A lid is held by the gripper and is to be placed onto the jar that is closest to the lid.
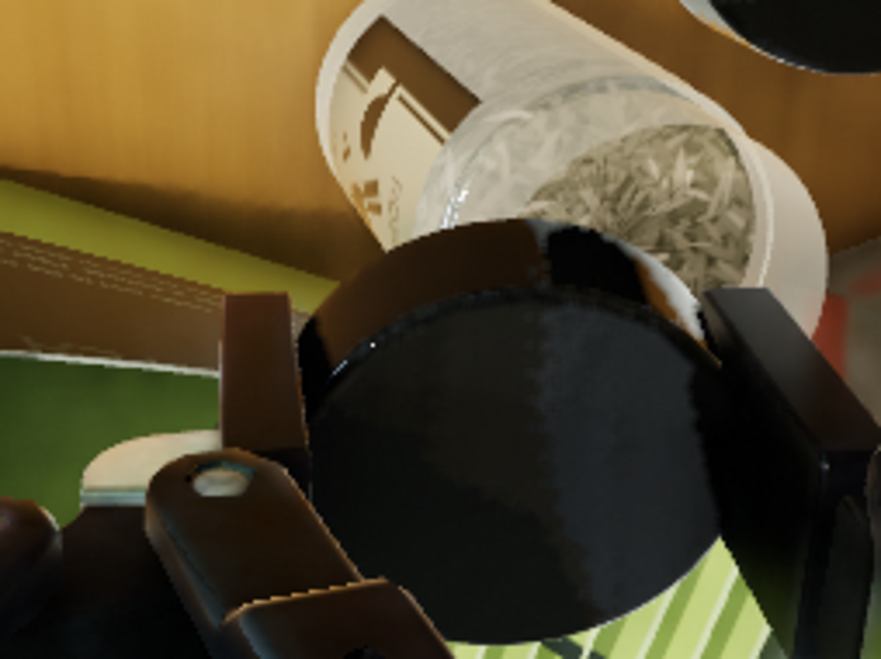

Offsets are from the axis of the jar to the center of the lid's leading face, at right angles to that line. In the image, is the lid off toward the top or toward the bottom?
Bottom
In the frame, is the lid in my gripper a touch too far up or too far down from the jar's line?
down
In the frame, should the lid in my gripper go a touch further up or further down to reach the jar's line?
up
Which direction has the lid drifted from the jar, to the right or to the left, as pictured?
It has drifted to the left.
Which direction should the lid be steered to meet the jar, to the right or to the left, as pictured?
It should be steered to the right.
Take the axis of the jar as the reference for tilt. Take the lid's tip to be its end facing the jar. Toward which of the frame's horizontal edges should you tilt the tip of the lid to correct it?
Toward the bottom edge
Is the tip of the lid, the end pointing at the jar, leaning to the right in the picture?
Yes
